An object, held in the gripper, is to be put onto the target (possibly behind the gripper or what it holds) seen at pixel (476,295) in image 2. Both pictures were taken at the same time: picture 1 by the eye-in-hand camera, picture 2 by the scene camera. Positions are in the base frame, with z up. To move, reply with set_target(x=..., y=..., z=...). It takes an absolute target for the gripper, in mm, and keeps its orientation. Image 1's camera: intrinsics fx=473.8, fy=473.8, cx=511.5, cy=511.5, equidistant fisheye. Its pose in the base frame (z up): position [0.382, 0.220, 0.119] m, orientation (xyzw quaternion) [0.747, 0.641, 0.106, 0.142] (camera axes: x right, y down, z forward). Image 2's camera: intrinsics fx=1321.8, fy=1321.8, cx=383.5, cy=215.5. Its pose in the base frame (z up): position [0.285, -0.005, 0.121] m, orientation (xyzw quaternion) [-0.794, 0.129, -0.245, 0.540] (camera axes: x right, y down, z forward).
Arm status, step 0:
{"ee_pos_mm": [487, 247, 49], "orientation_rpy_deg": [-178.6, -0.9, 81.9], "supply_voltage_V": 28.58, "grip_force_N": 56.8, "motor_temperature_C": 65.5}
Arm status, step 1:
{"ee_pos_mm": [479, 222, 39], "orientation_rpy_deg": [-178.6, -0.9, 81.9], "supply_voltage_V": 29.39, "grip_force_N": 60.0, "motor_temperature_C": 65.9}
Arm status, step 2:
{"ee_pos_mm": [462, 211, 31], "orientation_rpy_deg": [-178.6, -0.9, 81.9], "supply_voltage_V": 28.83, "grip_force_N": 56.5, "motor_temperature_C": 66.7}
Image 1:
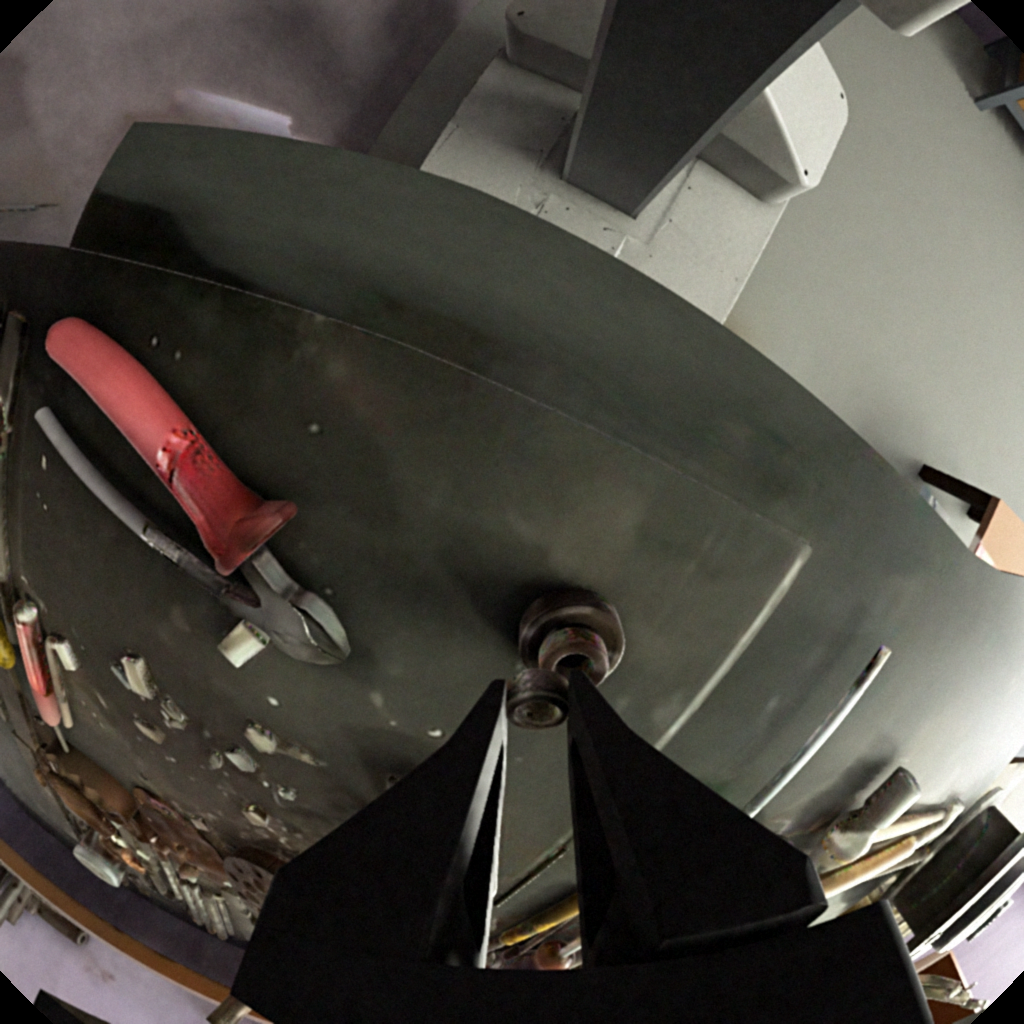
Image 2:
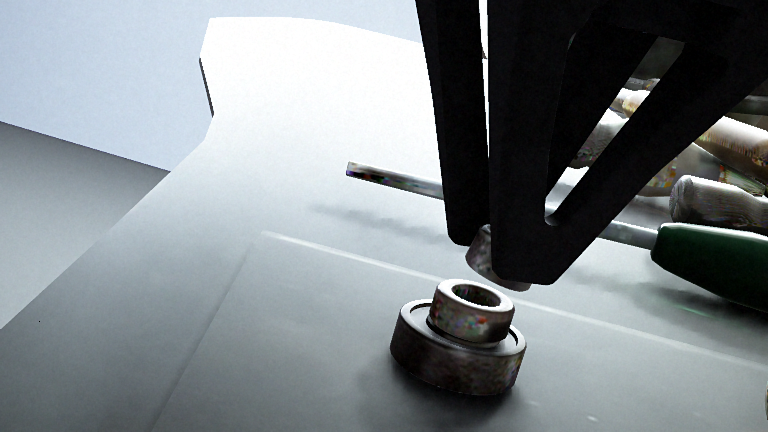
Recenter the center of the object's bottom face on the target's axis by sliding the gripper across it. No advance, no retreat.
set_target(x=466, y=221, z=31)
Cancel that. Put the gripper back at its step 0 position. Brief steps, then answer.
Now at [462, 211, 31]
Move by [25, 36, 18]
x: 462 + 25 = 487
y: 211 + 36 = 247
z: 31 + 18 = 49
Answer: set_target(x=487, y=247, z=49)
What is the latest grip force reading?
56.5 N
